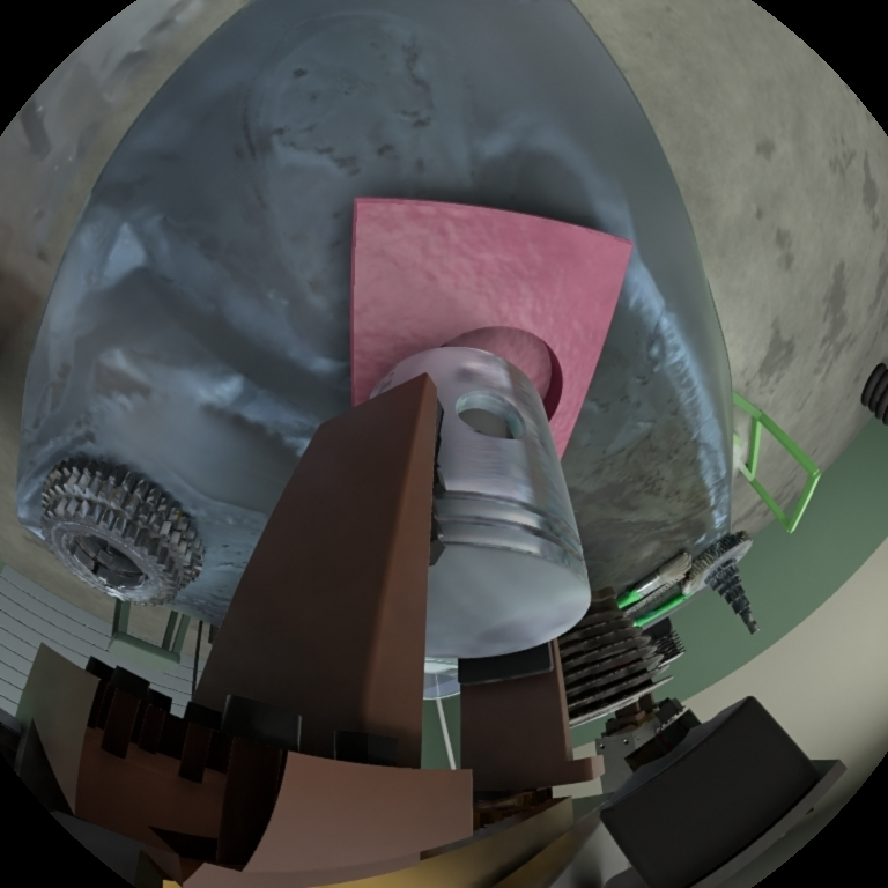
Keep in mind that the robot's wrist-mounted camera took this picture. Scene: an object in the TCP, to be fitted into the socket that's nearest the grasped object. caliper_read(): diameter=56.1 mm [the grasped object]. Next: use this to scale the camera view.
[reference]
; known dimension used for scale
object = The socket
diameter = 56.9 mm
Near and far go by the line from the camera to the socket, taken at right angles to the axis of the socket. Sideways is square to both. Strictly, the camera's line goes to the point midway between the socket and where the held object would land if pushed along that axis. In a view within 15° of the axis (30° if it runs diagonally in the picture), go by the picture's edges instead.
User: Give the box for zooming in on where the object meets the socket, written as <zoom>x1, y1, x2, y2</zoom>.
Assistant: <zoom>170, 150, 690, 670</zoom>
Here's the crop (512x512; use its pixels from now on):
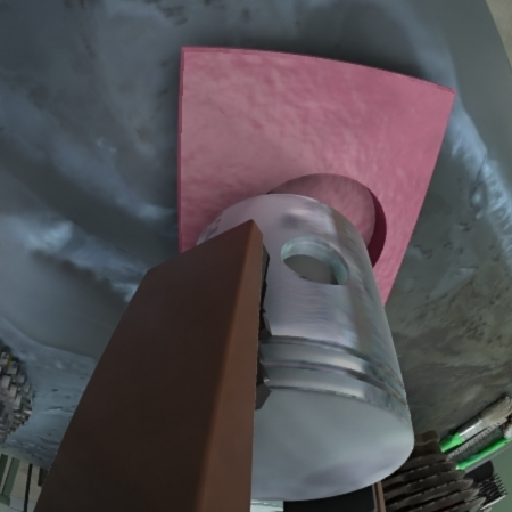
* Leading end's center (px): [280, 274]
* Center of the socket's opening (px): [314, 247]
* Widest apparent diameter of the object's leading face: 176 px
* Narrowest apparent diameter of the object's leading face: 141 px
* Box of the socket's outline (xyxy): [234, 173, 386, 307]
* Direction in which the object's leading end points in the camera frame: [0.04, -0.65, 0.76]
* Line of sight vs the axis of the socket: 38.4°
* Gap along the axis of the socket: 14 mm
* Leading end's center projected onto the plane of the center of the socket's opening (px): [272, 250]
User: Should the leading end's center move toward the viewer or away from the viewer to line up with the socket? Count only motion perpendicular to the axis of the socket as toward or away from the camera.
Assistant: Away
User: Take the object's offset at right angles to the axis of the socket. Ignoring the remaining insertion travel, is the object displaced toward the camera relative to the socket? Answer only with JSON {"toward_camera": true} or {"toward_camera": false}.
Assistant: {"toward_camera": true}
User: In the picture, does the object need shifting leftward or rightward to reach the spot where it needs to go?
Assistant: It needs shifting rightward.
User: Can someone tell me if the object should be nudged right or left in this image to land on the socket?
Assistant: It should be nudged right.
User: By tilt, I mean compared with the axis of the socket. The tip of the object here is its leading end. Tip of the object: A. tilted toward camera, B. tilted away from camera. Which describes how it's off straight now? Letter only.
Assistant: B
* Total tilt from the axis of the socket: 13.2°
